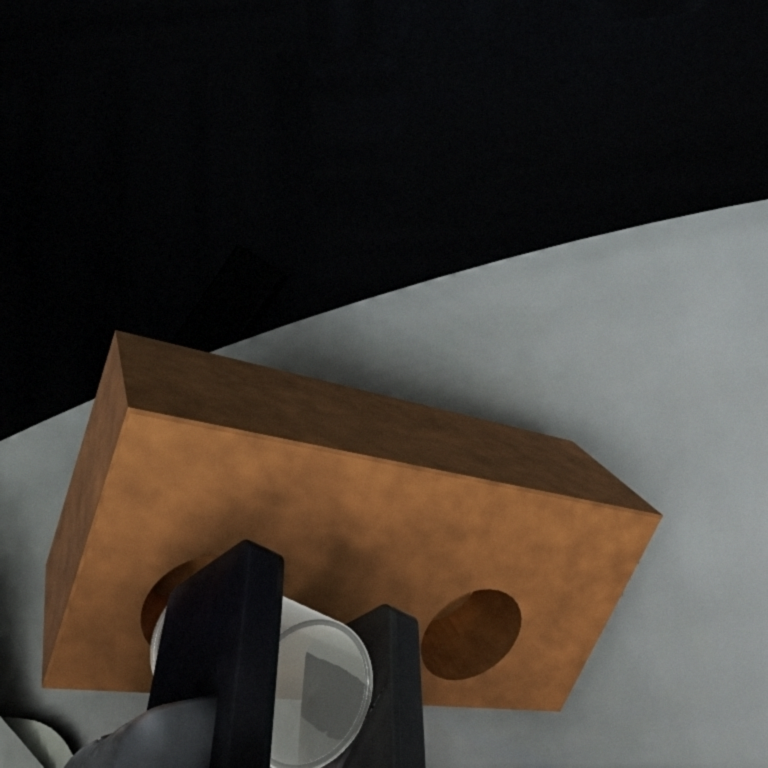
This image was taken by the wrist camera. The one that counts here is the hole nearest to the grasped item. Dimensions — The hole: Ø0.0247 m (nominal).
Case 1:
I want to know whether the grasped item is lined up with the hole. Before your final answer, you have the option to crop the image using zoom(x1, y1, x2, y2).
zoom(0, 388, 380, 768)
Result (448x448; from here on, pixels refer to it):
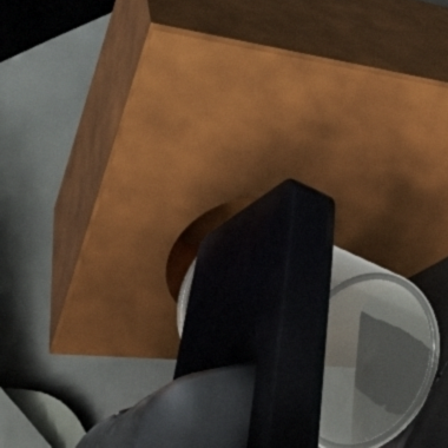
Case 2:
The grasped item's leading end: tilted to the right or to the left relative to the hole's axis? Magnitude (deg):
Left, 20 degrees
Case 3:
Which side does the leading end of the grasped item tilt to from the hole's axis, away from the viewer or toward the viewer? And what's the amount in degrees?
Away, 20 degrees
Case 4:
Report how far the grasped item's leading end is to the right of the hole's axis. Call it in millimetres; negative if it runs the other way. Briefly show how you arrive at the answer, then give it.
Leading end at [254, 299], hole at [246, 262]
Gap along the axis ≈ 8.4 mm
Pushed straight in, it lands at [245, 264]
Its miss has a component of 1.1 px to the left
Scale that way ≈ 6.51 px/mm
Offset = 1.1 / 6.51 = 0.2 mm
Answer: -0.2
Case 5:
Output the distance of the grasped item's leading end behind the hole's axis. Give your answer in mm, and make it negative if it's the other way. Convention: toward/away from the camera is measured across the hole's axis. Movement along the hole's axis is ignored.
0.4
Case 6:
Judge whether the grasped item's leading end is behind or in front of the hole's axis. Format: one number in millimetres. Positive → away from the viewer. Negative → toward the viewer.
0.4
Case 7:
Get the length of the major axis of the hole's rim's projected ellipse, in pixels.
161 px
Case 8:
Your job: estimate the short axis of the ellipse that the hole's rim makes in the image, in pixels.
122 px
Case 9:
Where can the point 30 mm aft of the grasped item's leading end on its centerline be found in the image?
[352, 354]
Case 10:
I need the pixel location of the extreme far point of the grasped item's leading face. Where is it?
[280, 367]
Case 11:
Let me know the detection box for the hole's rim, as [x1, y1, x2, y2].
[165, 197, 322, 325]
